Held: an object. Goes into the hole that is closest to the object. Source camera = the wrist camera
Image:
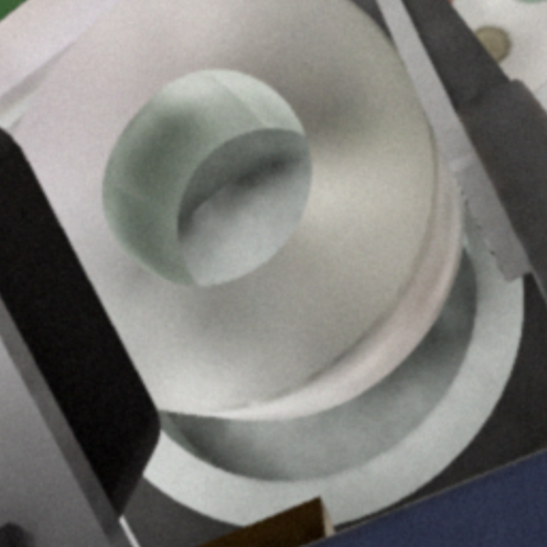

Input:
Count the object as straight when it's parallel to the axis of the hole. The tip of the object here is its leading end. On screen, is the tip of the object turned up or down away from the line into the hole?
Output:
up

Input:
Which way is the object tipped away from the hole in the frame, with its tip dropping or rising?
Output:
rising

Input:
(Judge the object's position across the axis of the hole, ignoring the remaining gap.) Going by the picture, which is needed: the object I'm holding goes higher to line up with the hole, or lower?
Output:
lower

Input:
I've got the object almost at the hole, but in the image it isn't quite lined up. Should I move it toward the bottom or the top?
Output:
bottom

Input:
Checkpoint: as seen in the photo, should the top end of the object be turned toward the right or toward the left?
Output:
right
